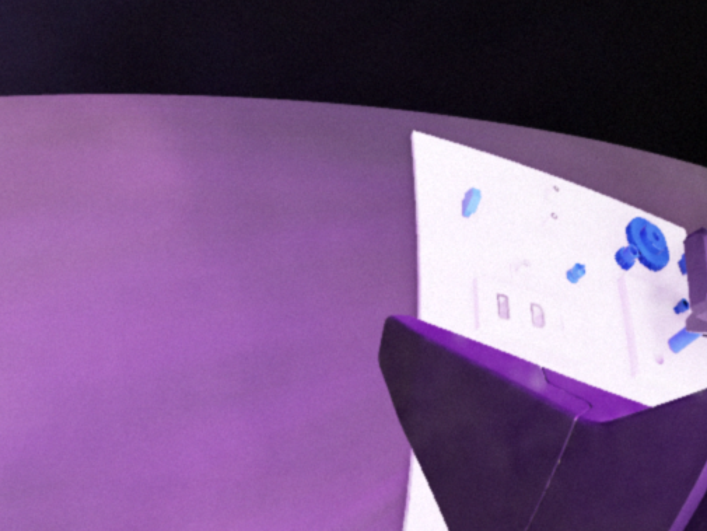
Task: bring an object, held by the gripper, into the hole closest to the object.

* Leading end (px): (673, 346)
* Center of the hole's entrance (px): (658, 355)
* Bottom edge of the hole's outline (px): (662, 363)
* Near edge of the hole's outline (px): (654, 358)
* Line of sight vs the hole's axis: 54°
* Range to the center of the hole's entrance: 63.2 cm
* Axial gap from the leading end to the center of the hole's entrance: 22.5 mm
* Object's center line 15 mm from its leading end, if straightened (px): (683, 339)
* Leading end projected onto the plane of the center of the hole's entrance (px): (657, 356)
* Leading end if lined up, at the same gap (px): (673, 345)
